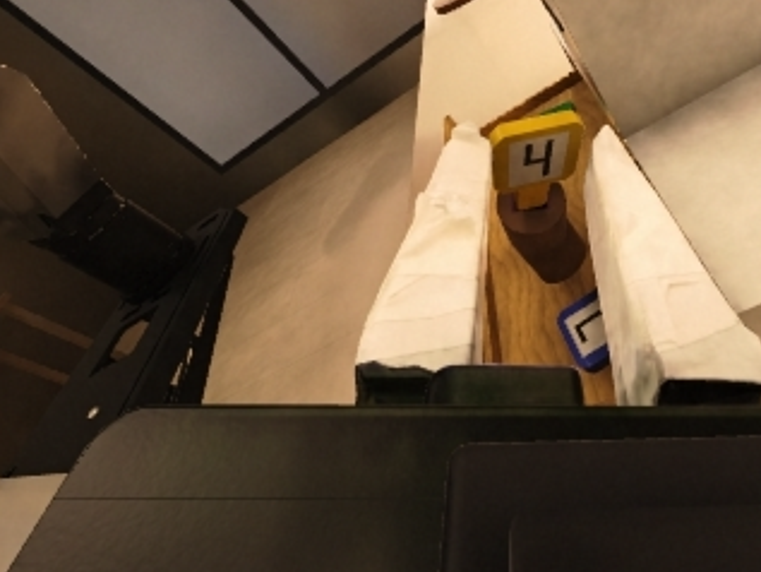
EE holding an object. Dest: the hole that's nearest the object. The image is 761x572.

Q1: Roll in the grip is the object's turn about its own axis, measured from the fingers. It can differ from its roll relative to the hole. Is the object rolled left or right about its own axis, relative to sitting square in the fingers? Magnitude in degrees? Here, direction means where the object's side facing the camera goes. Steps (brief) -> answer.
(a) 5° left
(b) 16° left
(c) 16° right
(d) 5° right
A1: Across its leading end, its midline runs from (517, 207) to (542, 201)
Square in the fingers, that would run from (516, 204) to (543, 204)
So it's rolled about 16° right
Answer: c
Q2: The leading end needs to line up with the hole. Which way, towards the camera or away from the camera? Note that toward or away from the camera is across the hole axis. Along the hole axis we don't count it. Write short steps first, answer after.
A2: Leading end at (529, 204), hole at (530, 201)
Gap along the axis ≈ 2.2 mm
Pushed straight in, it lands at (530, 207)
Its miss has a component of 5.8 px towards the camera
Scale that way ≈ 2.67 px/mm
Offset = 5.8 / 2.67 = 2.2 mm
Answer: Away
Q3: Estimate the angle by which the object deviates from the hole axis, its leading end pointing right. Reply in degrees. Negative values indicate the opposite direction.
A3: -10
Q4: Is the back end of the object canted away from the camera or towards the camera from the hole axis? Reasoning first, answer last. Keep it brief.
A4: Leading end at (529, 204)
30 mm back along its center line: (535, 145)
If it were straight, that would be at (520, 162)
The difference has a component of 14.5 px away from the camera
At about 3.12 px/mm, that's 14.5 / 3.12 = 4.6 mm
Its back end leans asin(4.6 / 30) = 9° that way, so its leading end points towards the camera
Answer: Away
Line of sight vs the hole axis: 24°
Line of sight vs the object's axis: 34°
